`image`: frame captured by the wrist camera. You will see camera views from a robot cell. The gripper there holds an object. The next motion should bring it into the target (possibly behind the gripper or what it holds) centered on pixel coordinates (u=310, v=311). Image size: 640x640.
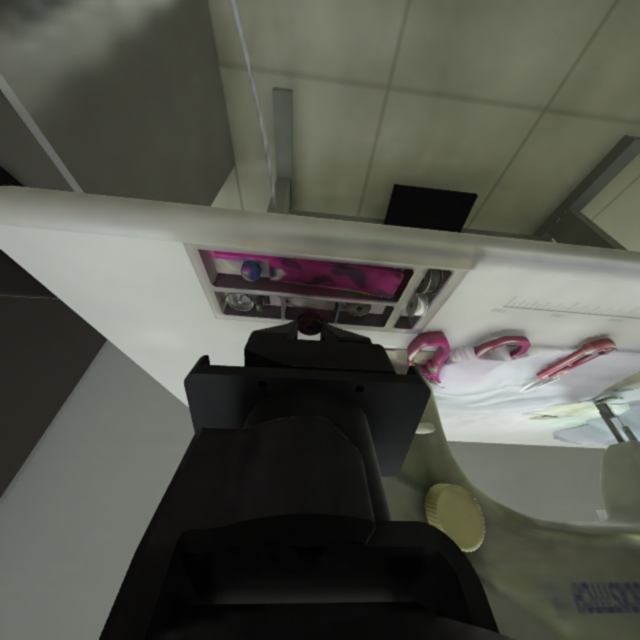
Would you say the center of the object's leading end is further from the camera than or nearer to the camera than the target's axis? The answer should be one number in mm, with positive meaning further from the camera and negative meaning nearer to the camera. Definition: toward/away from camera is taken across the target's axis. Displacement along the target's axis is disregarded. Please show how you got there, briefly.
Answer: Leading end at (310, 320), target at (310, 311)
Gap along the axis ≈ 3.6 mm
Pushed straight in, it lands at (310, 316)
Its miss has a component of 5.7 px further from the camera
Scale that way ≈ 0.74 px/mm
Offset = 5.7 / 0.74 = 7.7 mm
=> 7.7
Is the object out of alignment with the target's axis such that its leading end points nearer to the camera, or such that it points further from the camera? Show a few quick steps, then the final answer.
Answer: If it were straight, the object would be seen about 53° from end-on
It's seen about 47° from end-on
Its tail end leans 53 - 47 = 6° nearer to the camera, so its leading end points further from the camera
=> Further
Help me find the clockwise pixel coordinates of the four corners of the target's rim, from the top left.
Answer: (282, 296), (339, 301), (334, 323), (283, 319)
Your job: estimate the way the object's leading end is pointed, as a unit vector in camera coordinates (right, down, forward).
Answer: [0.01, -0.73, 0.68]
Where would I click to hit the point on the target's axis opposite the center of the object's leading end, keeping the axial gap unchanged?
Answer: (309, 314)
